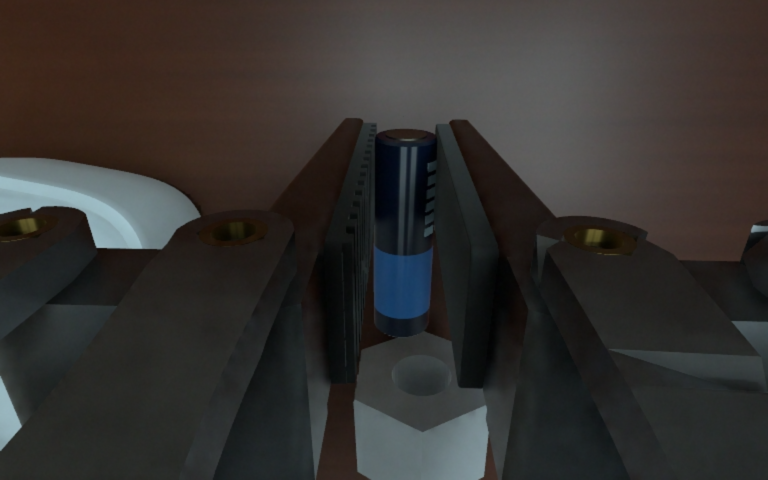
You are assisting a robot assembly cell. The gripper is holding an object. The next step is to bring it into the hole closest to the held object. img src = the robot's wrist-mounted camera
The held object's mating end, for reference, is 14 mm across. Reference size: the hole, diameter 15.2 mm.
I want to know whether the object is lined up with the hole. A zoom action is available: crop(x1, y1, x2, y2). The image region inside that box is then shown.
crop(190, 90, 580, 480)
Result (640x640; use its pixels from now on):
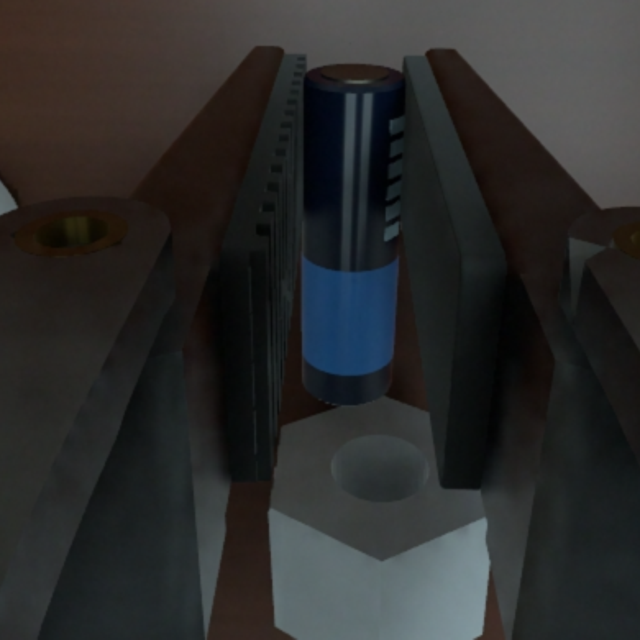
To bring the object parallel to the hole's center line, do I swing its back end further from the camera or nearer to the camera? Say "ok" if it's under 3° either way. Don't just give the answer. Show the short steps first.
If it were straight, the object would be seen about 54° from end-on
It's seen about 54° from end-on
Its back end leans 54 - 54 = 0°
Final answer: ok
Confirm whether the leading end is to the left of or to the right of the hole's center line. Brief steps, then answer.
Leading end at x=346, y=388, hole at x=379, y=466
Gap along the axis ≈ 10.4 mm
Pushed straight in, it lands at x=346, y=440
Its miss has a component of 33.5 px to the left
Scale that way ≈ 6.27 px/mm
Offset = 33.5 / 6.27 = 5.3 mm
Final answer: Left
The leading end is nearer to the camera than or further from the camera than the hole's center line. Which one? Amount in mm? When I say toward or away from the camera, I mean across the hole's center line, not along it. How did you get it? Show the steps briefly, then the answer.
Leading end at x=346, y=388, hole at x=379, y=466
Gap along the axis ≈ 10.4 mm
Pushed straight in, it lands at x=346, y=440
Its miss has a component of 25.0 px further from the camera
Scale that way ≈ 4.22 px/mm
Offset = 25.0 / 4.22 = 5.9 mm
Final answer: Further, 5.9 mm
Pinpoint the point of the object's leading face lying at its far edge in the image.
x=347, y=365
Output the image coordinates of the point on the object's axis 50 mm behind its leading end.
x=355, y=73
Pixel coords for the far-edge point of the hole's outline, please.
x=379, y=434
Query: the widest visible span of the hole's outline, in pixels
98 px
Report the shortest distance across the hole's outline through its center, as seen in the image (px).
67 px
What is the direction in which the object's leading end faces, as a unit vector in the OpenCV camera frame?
[-0.01, 0.90, 0.43]
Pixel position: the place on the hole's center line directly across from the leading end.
x=381, y=413
